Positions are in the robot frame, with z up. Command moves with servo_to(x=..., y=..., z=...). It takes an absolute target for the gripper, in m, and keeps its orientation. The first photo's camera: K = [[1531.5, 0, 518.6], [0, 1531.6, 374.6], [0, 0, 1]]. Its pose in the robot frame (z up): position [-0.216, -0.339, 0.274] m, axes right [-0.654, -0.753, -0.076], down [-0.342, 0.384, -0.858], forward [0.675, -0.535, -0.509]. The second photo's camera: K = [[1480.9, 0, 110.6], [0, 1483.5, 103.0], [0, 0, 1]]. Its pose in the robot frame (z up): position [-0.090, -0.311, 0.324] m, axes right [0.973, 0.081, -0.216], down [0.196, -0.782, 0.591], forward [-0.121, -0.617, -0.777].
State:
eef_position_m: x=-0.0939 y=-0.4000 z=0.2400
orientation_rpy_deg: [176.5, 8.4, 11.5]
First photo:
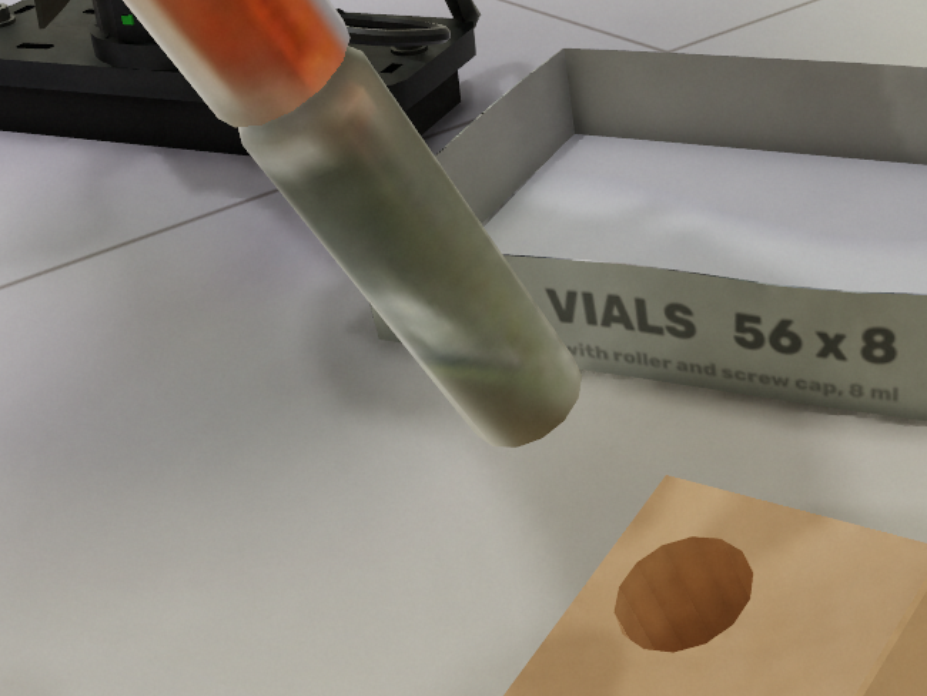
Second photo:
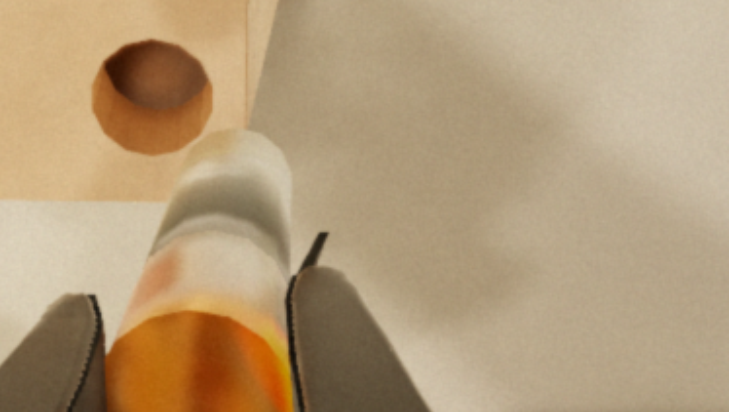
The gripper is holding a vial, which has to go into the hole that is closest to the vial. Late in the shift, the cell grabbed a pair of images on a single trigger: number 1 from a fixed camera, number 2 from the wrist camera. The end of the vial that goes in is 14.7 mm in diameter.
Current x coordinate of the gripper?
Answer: -0.0939 m
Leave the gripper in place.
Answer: servo_to(x=-0.0939, y=-0.4000, z=0.2400)
